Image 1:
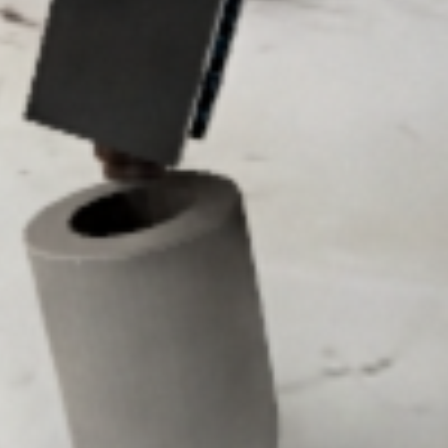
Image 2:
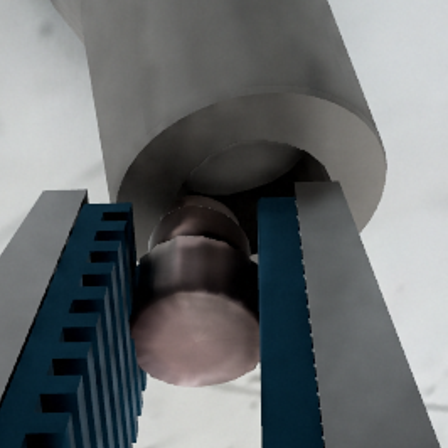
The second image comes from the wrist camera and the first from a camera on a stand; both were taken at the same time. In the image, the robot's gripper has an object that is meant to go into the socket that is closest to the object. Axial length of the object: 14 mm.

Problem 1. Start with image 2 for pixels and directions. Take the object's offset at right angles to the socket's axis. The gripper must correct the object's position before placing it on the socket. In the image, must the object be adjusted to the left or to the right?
To the right
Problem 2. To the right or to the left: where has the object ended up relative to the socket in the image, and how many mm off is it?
To the left, 5 mm
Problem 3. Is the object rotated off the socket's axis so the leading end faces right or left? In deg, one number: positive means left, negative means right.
-9
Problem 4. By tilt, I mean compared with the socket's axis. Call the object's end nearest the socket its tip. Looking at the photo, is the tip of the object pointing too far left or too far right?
It's pointing too far right.
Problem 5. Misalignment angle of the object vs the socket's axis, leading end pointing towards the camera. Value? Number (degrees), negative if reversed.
-10
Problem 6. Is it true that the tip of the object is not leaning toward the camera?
Yes
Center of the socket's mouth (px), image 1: (131, 210)
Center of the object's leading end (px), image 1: (134, 177)
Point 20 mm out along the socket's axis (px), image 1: (89, 32)
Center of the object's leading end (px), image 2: (198, 227)
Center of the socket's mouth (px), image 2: (252, 201)
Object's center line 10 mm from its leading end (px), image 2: (195, 307)
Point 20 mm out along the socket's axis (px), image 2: (301, 386)
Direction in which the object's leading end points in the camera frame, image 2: [0.01, -0.72, 0.69]
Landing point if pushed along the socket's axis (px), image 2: (195, 211)
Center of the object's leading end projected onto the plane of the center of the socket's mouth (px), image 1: (138, 193)
